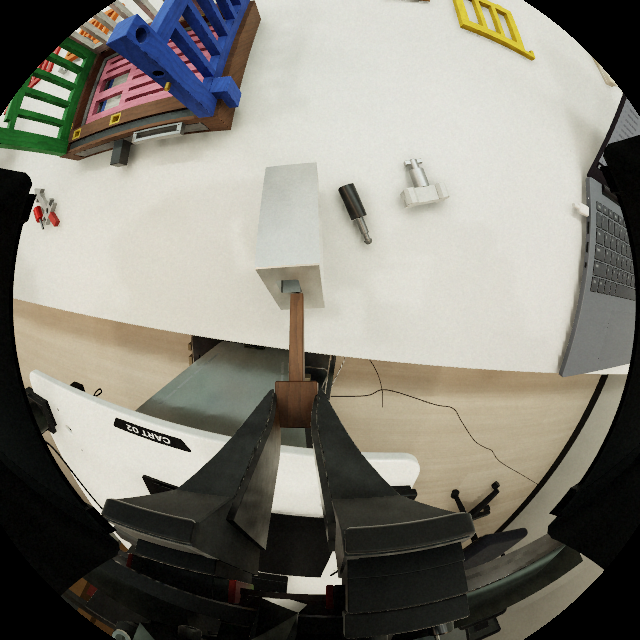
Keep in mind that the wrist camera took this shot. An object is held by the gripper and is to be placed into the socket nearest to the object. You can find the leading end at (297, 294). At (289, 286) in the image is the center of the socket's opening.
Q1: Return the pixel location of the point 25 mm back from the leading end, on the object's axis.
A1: (297, 347)

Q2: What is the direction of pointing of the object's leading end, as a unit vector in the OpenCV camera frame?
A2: [-0.02, -0.96, 0.27]

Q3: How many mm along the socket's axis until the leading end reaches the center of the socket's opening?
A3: 0.9 mm

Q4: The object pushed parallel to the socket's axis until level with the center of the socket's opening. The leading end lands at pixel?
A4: (297, 293)

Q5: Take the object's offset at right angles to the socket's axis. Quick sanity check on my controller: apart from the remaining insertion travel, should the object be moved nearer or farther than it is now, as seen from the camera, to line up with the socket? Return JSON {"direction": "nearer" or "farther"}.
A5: {"direction": "nearer"}

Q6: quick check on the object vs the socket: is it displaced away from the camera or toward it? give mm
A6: away from the camera, 7.9 mm

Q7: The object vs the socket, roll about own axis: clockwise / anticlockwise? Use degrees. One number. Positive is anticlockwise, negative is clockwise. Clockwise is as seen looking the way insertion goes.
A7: -2

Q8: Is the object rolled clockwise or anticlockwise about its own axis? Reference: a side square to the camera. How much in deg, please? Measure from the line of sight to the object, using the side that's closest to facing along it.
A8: anticlockwise, 6°

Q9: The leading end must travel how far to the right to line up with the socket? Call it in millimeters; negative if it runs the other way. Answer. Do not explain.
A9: -3.7
